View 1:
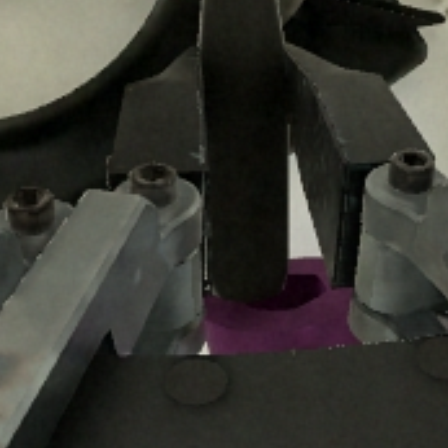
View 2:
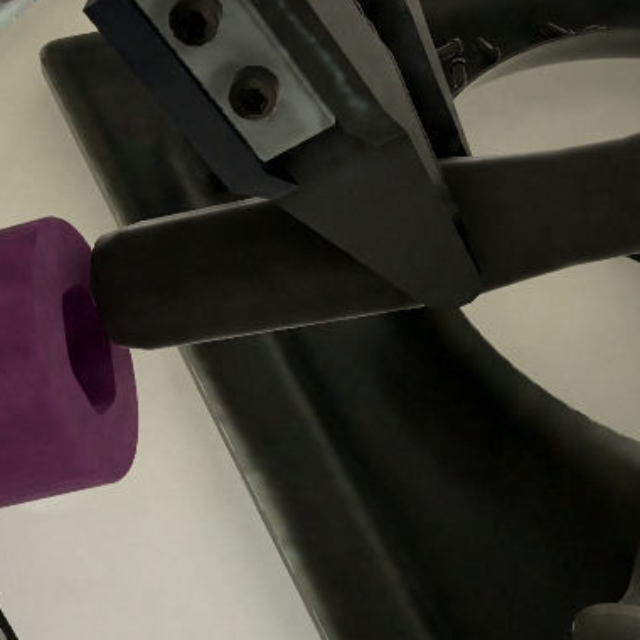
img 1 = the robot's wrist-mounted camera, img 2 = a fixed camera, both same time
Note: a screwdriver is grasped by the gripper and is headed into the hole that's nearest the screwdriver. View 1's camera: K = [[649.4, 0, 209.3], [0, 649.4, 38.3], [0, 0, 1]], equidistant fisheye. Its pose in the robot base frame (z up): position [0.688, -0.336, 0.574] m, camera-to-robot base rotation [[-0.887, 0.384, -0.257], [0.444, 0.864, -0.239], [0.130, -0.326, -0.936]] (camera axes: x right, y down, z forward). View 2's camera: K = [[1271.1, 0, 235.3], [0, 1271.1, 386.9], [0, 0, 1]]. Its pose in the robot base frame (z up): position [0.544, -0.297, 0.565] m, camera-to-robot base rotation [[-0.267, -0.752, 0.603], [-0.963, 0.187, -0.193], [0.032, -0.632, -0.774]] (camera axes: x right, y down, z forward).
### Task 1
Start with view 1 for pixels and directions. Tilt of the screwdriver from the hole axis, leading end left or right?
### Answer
Left
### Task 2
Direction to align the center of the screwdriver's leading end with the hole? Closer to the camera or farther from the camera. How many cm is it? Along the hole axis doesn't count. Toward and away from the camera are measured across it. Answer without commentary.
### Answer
Farther, 0.3 cm
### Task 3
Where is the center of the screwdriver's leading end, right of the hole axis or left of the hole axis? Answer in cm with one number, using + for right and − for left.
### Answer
-0.8
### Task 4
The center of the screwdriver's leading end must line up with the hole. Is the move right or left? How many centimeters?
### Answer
Right, 0.8 cm
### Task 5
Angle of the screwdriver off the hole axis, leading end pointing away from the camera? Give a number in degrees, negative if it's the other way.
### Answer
1
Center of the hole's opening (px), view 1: [283, 291]
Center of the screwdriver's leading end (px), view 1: [246, 291]
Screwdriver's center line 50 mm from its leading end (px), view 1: [241, 61]
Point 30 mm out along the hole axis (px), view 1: [263, 163]
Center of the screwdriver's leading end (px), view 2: [107, 292]
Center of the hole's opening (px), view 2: [89, 348]
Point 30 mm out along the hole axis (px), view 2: [296, 297]
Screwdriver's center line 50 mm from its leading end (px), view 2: [454, 228]
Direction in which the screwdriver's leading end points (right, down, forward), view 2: [-0.93, 0.14, 0.33]
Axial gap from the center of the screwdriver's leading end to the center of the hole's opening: 0.3 cm
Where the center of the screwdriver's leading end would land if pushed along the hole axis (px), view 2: [88, 297]
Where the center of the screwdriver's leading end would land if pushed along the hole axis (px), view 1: [248, 303]
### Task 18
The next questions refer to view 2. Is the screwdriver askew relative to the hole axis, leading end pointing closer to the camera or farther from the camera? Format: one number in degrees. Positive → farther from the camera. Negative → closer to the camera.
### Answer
7
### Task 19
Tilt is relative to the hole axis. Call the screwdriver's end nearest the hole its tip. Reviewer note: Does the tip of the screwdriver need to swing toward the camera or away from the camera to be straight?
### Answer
The tip needs to swing 7° toward the camera.
